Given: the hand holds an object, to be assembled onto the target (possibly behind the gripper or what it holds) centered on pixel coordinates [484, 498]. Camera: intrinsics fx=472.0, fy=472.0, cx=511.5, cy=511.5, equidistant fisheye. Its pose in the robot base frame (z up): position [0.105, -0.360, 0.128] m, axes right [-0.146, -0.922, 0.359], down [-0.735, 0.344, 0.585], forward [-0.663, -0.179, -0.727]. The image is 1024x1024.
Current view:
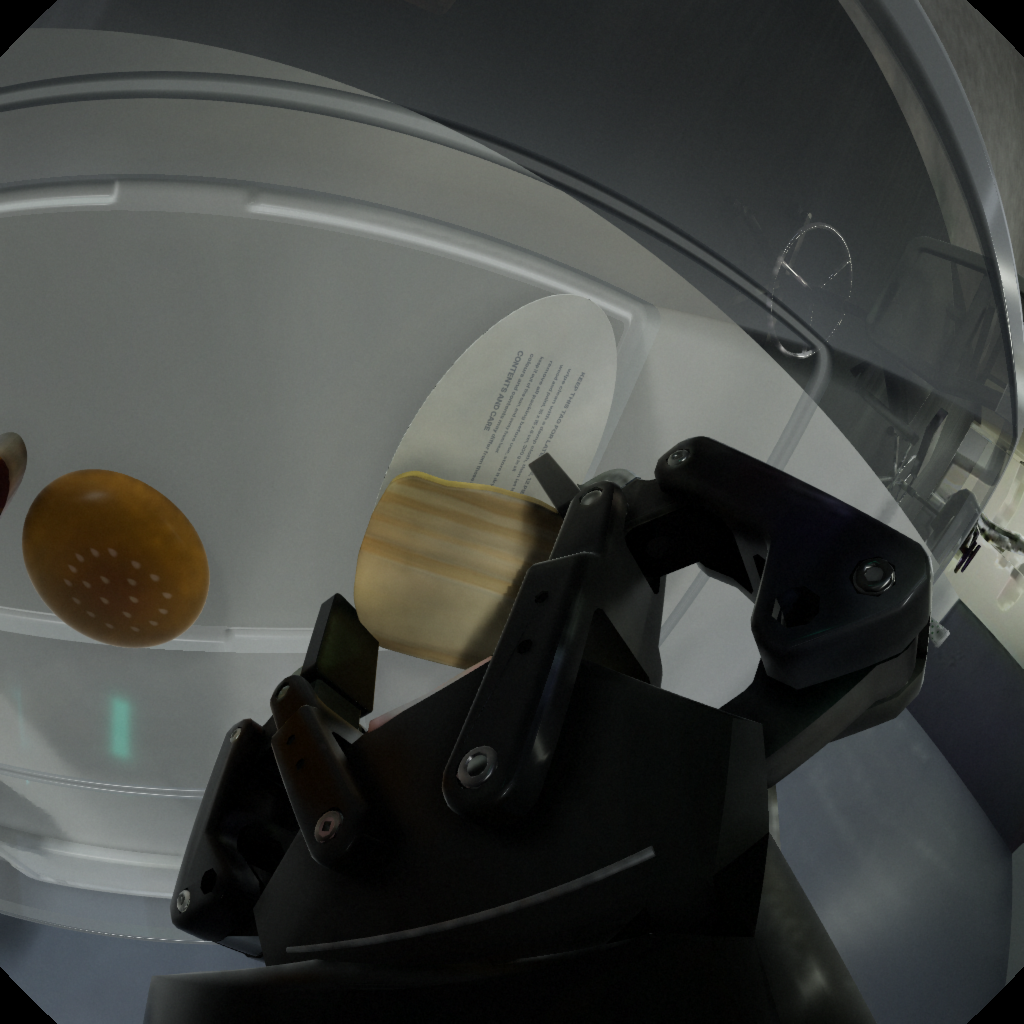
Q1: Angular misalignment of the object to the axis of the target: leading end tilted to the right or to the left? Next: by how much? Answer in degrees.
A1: right, 8 degrees
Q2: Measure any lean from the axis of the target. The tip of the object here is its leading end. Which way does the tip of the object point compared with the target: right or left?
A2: Right
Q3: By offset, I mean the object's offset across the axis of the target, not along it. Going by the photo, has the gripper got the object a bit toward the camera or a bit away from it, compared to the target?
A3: A bit away from the camera, 9.2 mm.
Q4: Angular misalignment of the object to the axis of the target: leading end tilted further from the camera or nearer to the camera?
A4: further
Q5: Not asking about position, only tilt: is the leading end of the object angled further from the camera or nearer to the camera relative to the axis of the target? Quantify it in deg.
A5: further, 24 degrees
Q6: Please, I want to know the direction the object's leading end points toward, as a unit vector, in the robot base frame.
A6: [-0.39, -0.18, -0.90]
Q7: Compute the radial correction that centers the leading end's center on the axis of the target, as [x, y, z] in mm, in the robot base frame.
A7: [11.2, -15.0, 0.0]
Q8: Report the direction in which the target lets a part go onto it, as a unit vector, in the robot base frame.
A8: [0.00, 0.00, -1.00]
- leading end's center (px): (466, 575)
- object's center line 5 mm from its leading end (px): (466, 582)
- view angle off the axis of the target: 40 degrees
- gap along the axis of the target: 19.5 mm
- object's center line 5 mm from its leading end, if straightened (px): (470, 586)
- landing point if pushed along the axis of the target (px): (449, 537)
